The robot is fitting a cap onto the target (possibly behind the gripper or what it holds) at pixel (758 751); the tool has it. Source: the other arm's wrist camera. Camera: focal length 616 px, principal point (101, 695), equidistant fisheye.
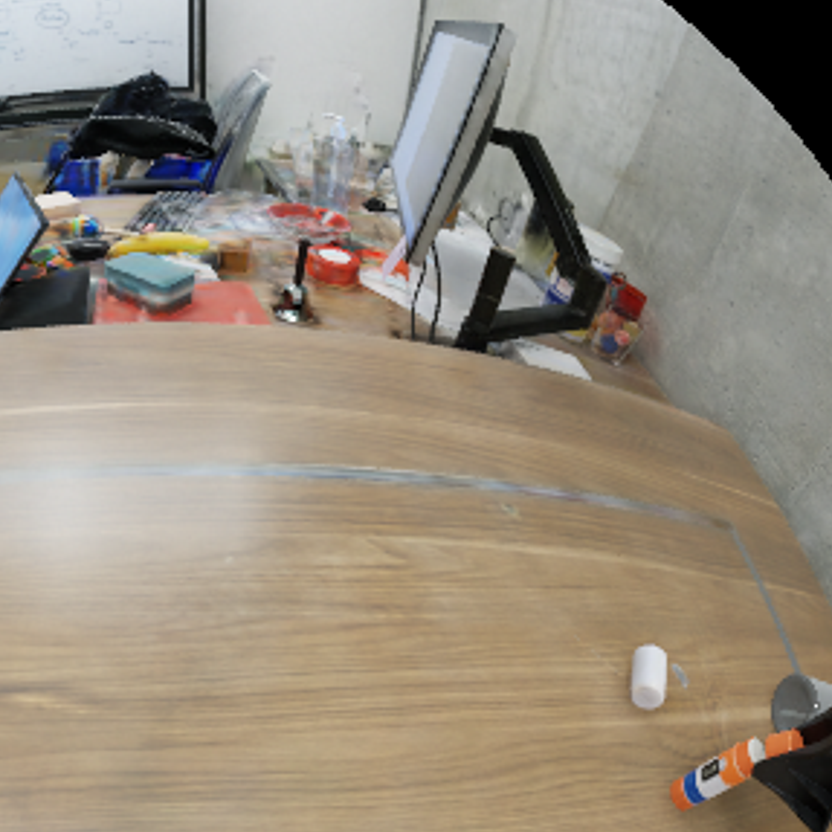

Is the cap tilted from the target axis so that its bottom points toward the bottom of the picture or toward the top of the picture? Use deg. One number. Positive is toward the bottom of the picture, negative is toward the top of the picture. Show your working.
Bottom at (773, 753)
20 mm back along its center line: (793, 749)
If it were straight, that would be at (791, 742)
The difference has a component of 6.4 px toward the bottom of the picture
At about 1.38 px/mm, that's 6.4 / 1.38 = 4.6 mm
Its tail end leans asin(4.6 / 20) = 13° that way, so its bottom points toward the top of the picture
So: -13
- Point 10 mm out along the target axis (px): (767, 746)
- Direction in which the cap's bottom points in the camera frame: [0.01, 0.23, 0.97]
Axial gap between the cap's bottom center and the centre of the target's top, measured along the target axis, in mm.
Hard to tell at this size: about 0 to 25 mm. A closer look would help.
